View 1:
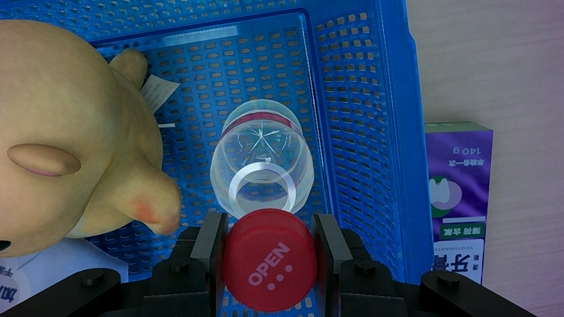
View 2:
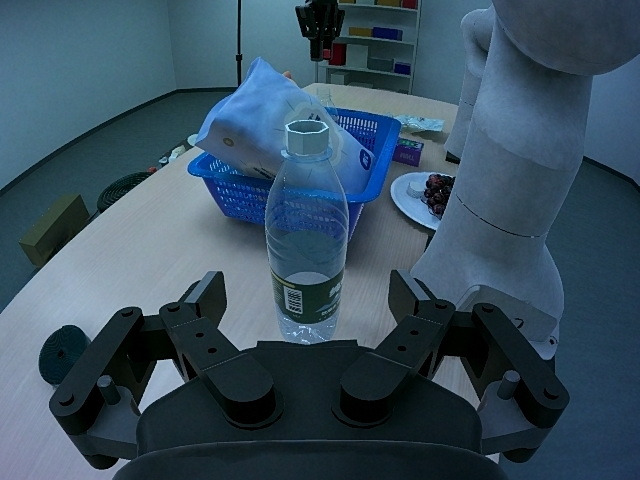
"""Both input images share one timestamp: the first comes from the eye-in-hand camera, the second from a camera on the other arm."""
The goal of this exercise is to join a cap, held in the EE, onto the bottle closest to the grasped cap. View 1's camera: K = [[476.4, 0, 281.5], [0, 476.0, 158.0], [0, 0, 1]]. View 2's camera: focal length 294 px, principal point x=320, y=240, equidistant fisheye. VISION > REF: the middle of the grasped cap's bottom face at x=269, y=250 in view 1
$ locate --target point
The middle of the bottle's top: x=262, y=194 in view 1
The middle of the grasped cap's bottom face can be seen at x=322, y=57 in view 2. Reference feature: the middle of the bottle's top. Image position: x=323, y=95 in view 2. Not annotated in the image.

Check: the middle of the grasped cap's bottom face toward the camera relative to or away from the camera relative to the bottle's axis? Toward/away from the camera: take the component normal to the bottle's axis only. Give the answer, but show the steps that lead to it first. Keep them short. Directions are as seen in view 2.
View 2: leading end at x=322, y=57, bottle at x=323, y=95
View 1: leading end at x=269, y=250, bottle at x=262, y=194
Let g be the gap along the axis, d the offset away from view 2's camera, and s the offset to the right in view 2
s ≈ -3.7 mm
In view 2 it looks 72.2 mm out along the axis: 0.97 g + 0.23 d = 72.2
In view 1 it looks 2.4 mm across the axis (right is positive): 0.88 d + 0.47 s = 2.4
Solving: g = 73.3 mm, d = 4.7 mm
Answer: away

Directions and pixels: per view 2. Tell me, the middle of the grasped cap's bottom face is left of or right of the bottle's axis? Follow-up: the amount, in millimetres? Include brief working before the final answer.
Leading end at x=322, y=57, bottle at x=323, y=95
Gap along the axis ≈ 73.0 mm
Pushed straight on, it lands at x=321, y=95
Its miss has a component of 2.0 px left
Scale that way ≈ 0.54 px/mm
Offset = 2.0 / 0.54 = 3.7 mm
Answer: left, 3.7 mm
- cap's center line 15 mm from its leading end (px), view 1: x=270, y=271
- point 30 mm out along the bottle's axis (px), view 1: x=262, y=217
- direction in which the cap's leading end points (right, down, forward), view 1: [-0.03, -0.24, 0.97]
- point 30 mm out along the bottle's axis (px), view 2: x=323, y=80
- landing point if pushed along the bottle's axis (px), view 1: x=267, y=184
